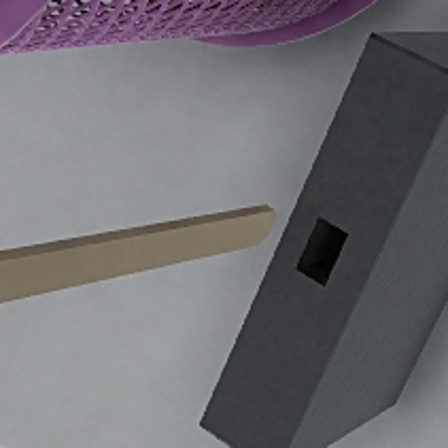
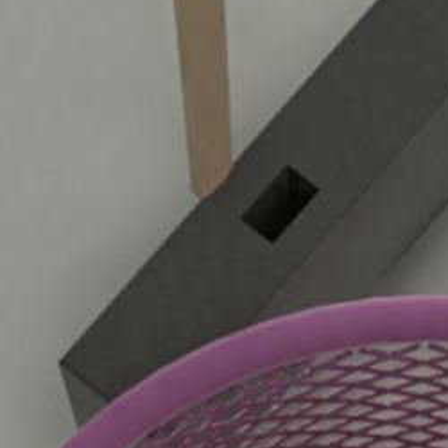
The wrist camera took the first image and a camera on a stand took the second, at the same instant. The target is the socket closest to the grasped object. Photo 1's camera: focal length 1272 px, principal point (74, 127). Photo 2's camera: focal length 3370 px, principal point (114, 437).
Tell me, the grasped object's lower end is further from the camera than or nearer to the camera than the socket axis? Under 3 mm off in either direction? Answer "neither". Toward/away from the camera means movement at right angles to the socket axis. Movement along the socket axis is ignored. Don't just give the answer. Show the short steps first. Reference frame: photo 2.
Photo 2: leading end at (212, 183), socket at (279, 204)
Photo 1: leading end at (268, 223), socket at (321, 251)
Let g be the gap along the axis, d the offset away from photo 2's camera, and s the offset to the right in photo 2
s ≈ -6.9 mm
In photo 2 it looks 2.5 mm out along the axis: 0.31 g + 0.95 d + 0.03 s = 2.5
In photo 1 it looks 4.6 mm out along the axis: 0.45 g + 0.03 d + 0.89 s = 4.6
Solving: g = 24.2 mm, d = -5.0 mm
Answer: Nearer
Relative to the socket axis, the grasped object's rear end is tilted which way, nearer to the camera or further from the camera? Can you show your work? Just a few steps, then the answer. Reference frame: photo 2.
If it were straight, the grasped object would be seen about 19° from end-on
It's seen about 17° from end-on
Its rear end leans 19 - 17 = 2° nearer to the camera, so its leading end points further from the camera
Answer: Nearer
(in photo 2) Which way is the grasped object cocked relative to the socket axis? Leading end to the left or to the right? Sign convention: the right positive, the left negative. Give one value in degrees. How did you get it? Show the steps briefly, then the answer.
Leading end at (212, 183)
30 mm back along its center line: (205, 90)
If it were straight, that would be at (200, 80)
The difference has a component of 4.2 px to the right
At about 10.82 px/mm, that's 4.2 / 10.82 = 0.4 mm
Its rear end leans asin(0.4 / 30) = 1° that way, so its leading end points to the left
Answer: -1
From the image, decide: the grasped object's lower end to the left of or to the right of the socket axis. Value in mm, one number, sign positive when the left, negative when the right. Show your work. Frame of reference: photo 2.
Leading end at (212, 183), socket at (279, 204)
Gap along the axis ≈ 24.4 mm
Pushed straight in, it lands at (220, 254)
Its miss has a component of 63.6 px to the left
Scale that way ≈ 9.25 px/mm
Offset = 63.6 / 9.25 = 6.9 mm
Answer: 6.9
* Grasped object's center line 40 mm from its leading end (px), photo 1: (48, 267)
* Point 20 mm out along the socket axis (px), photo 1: (249, 275)
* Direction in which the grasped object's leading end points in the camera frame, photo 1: [0.60, -0.04, 0.80]
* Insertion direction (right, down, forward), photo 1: [0.59, -0.06, 0.81]
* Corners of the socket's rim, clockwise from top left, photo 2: (287, 163), (320, 189), (272, 244), (239, 218)
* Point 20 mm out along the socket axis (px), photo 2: (276, 143)
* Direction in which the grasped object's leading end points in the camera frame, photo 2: [0.05, 0.21, 0.98]
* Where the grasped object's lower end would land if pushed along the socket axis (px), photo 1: (355, 199)
